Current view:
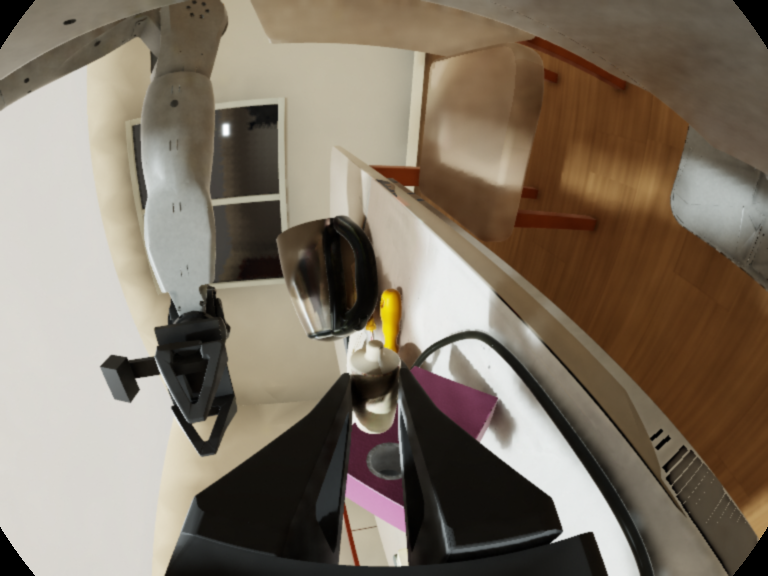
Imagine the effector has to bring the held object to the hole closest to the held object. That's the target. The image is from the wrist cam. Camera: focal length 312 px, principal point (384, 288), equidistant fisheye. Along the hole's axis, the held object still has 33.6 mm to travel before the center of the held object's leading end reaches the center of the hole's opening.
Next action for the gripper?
Move the held object 8.1 mm right and 3.7 mm farther from the camera. Then slide it straight in.

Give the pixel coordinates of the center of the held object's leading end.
(374, 420)

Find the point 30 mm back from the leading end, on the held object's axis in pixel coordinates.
(374, 364)

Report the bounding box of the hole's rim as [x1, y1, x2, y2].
[370, 445, 410, 476]

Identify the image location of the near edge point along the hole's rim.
(390, 476)

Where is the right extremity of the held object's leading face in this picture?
(393, 421)

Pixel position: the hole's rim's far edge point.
(390, 445)

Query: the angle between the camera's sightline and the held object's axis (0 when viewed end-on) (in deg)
42°

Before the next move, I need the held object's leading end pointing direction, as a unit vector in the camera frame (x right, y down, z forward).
[-0.03, 0.92, 0.39]

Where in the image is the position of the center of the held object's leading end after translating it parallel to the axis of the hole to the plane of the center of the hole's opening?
(373, 465)

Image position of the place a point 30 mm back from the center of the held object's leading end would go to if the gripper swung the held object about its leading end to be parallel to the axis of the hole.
(375, 364)
